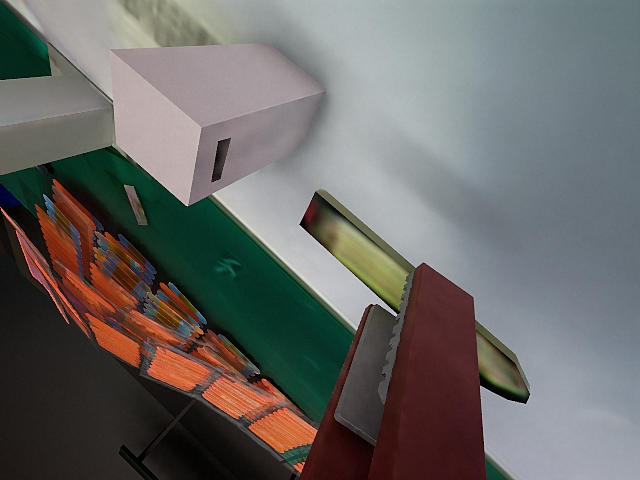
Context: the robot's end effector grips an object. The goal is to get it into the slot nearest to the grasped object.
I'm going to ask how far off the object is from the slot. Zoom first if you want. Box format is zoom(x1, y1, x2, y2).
zoom(180, 50, 450, 320)
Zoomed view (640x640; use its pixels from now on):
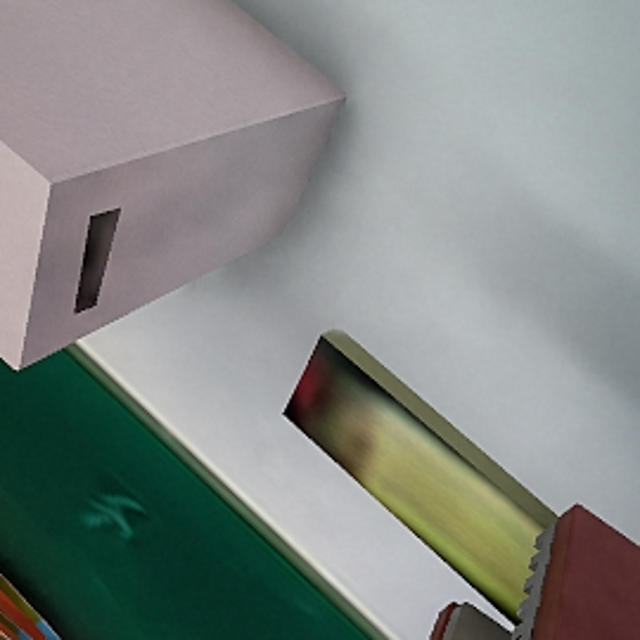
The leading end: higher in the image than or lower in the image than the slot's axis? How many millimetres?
8.4 mm higher
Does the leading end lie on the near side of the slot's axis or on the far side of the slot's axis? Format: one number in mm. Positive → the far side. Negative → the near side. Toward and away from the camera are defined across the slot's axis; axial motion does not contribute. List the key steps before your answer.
Leading end at x=304, y=371, slot at x=93, y=264
Gap along the axis ≈ 34.6 mm
Pushed straight in, it lands at x=134, y=227
Its miss has a component of 7.6 px to the far side
Scale that way ≈ 3.27 px/mm
Offset = 7.6 / 3.27 = 2.3 mm
Answer: 2.3
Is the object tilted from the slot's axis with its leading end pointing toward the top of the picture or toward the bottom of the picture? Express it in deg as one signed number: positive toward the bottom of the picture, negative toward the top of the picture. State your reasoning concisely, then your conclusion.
Leading end at x=304, y=371
30 mm back along its center line: x=456, y=504
If it were straight, that would be at x=459, y=501
The difference has a component of 4.5 px toward the bottom of the picture
At about 6.84 px/mm, that's 4.5 / 6.84 = 0.7 mm
Its tail end leans asin(0.7 / 30) = 1° that way, so its leading end points toward the top of the picture
Answer: -1
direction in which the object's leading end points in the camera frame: [-0.74, -0.66, 0.10]
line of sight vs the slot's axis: 62°
